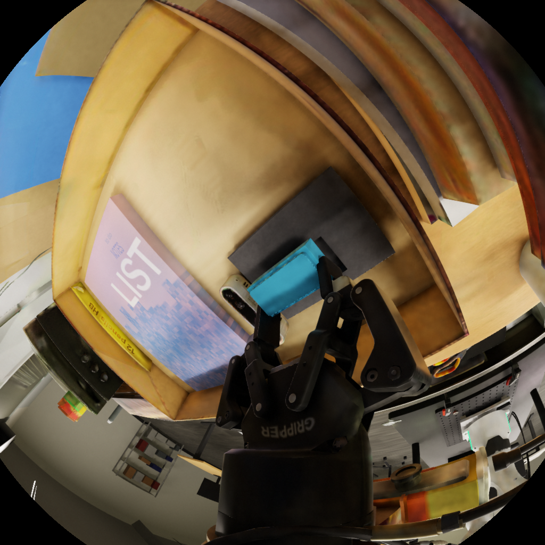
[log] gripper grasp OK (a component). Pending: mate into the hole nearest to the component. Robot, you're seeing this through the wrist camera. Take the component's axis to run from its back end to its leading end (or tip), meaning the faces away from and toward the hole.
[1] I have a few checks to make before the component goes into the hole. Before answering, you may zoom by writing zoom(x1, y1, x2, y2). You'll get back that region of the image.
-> zoom(240, 210, 410, 380)
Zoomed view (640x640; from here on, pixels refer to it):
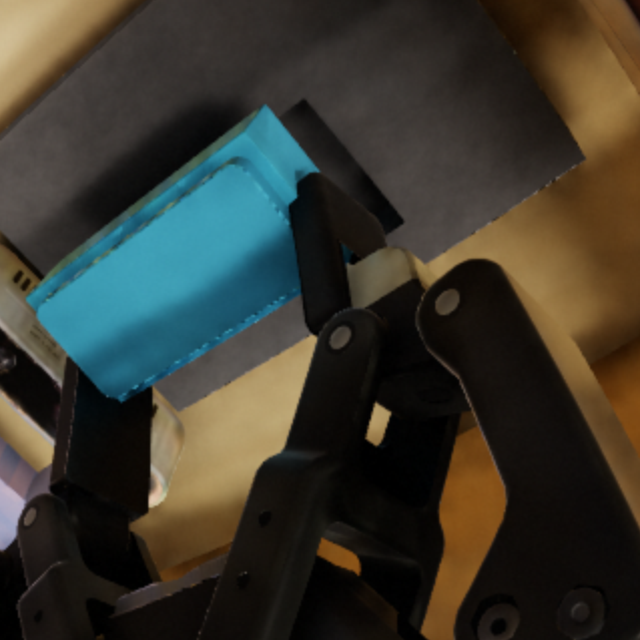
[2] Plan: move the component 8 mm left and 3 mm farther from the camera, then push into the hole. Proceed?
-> Not yet. That move goes the wrong way. Swing the component's back end 6° right, pivoting on its leading end. Move the component 8 mm right and 3 mm farther from the camera. Then push it straight in.
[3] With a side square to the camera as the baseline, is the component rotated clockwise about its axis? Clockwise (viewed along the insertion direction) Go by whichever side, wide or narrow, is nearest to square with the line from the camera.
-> Yes
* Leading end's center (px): [200, 243]
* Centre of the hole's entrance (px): [239, 243]
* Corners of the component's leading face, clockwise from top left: [60, 261], [265, 102], [360, 223], [146, 360]
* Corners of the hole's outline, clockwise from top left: [85, 262], [304, 98], [405, 222], [183, 363]
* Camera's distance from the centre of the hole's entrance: 20.0 cm
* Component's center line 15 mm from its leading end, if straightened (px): [187, 278]
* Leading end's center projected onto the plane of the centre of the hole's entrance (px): [209, 219]
